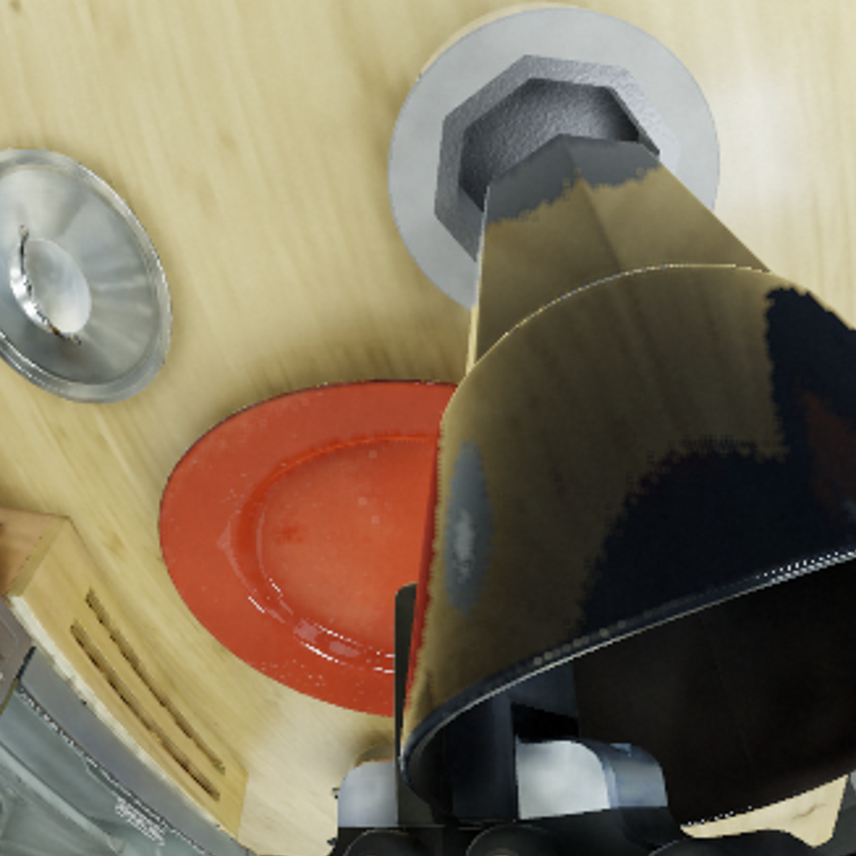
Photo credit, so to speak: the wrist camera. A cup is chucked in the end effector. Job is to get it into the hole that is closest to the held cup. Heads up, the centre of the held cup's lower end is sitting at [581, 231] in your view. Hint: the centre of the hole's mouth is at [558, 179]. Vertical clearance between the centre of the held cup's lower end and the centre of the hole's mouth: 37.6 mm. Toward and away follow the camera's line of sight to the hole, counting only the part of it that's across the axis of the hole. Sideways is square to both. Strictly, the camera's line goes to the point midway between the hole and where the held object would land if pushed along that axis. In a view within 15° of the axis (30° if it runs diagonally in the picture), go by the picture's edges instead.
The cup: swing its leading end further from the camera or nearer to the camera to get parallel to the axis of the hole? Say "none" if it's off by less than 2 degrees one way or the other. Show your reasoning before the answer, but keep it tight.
Leading end at [581, 231]
50 mm back along its center line: [622, 346]
If it were straight, that would be at [622, 324]
The difference has a component of 20.7 px further from the camera
At about 4.4 px/mm, that's 20.7 / 4.4 = 4.7 mm
Its tail end leans asin(4.7 / 50) = 5° that way, so its leading end points nearer to the camera
So: Further
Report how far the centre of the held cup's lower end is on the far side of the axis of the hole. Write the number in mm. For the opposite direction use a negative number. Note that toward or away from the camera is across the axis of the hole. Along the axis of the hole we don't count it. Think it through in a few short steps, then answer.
Leading end at [581, 231], hole at [558, 179]
Gap along the axis ≈ 37.6 mm
Pushed straight in, it lands at [562, 187]
Its miss has a component of 8.8 px further from the camera
Scale that way ≈ 3.11 px/mm
Offset = 8.8 / 3.11 = 2.8 mm
So: 2.8
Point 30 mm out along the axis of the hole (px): [572, 212]
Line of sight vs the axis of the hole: 18 degrees
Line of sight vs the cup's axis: 28 degrees
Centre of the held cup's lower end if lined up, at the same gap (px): [576, 222]
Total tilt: 6 degrees
